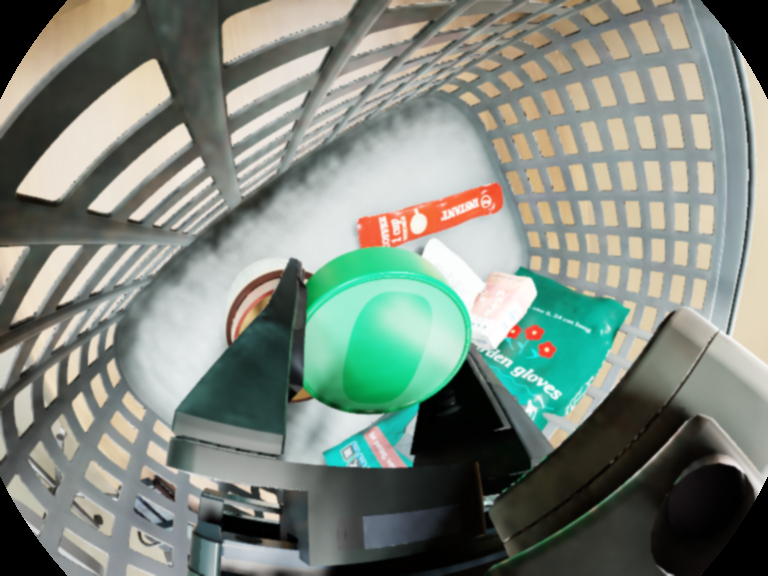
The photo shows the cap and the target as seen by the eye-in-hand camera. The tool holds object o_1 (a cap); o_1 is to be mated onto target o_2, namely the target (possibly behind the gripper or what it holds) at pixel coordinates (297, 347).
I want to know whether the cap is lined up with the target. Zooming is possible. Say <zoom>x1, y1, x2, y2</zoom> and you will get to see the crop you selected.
<zoom>190, 120, 530, 460</zoom>
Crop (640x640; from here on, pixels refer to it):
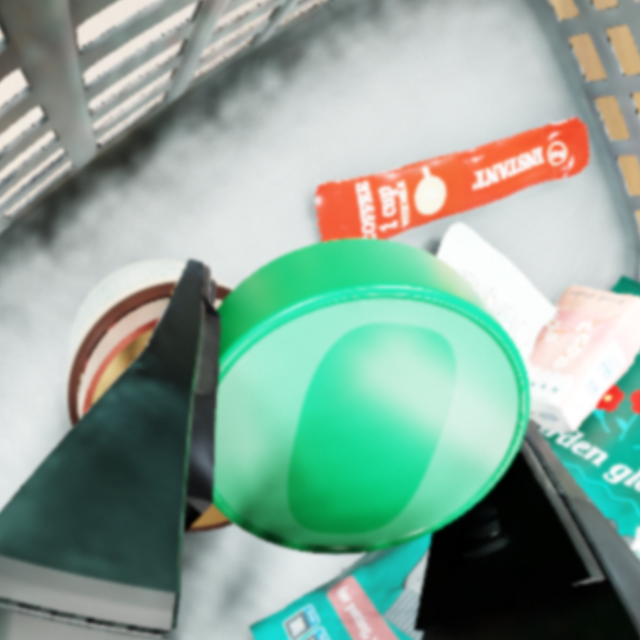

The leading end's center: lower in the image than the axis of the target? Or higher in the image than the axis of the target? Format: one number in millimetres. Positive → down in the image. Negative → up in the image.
-13.8

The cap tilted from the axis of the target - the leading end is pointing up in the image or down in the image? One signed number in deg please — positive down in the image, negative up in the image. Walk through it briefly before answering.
Leading end at [350, 384]
20 mm back along its center line: [368, 445]
If it were straight, that would be at [398, 417]
The difference has a component of 24.8 px down in the image
At about 4.81 px/mm, that's 24.8 / 4.81 = 5.2 mm
Its tail end leans asin(5.2 / 20) = 15° that way, so its leading end points up in the image
Answer: -15

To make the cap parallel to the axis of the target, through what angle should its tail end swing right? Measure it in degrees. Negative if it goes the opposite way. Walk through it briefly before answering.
Leading end at [350, 384]
20 mm back along its center line: [368, 445]
If it were straight, that would be at [398, 417]
The difference has a component of 27.0 px left
At about 4.74 px/mm, that's 27.0 / 4.74 = 5.7 mm
Its tail end leans asin(5.7 / 20) = 17° that way, so its leading end points right
Answer: 17
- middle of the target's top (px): [202, 428]
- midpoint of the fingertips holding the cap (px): [350, 345]
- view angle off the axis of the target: 26°
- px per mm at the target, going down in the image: 3.8
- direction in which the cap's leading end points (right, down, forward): [-0.19, -0.47, 0.86]
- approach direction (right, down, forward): [-0.48, -0.20, 0.86]
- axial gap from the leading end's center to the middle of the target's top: 21.9 mm
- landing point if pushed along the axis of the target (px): [310, 358]
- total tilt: 23°
